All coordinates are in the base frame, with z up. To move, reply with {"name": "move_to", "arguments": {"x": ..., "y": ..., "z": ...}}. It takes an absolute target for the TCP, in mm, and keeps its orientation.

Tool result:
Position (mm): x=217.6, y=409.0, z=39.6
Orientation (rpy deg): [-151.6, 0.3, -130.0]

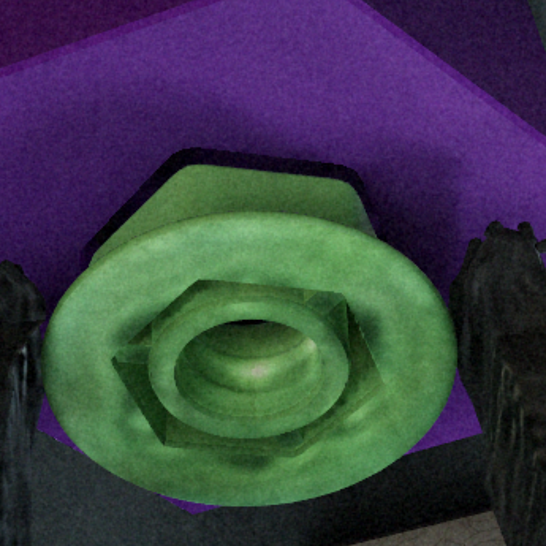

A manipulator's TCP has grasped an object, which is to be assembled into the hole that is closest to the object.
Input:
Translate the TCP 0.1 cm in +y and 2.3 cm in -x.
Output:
{"name": "move_to", "arguments": {"x": 194.6, "y": 410.0, "z": 39.6}}
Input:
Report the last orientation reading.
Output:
[-151.6, 0.3, -130.0]
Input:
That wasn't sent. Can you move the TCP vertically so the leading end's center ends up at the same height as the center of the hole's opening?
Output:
{"name": "move_to", "arguments": {"x": 217.6, "y": 409.0, "z": 36.5}}
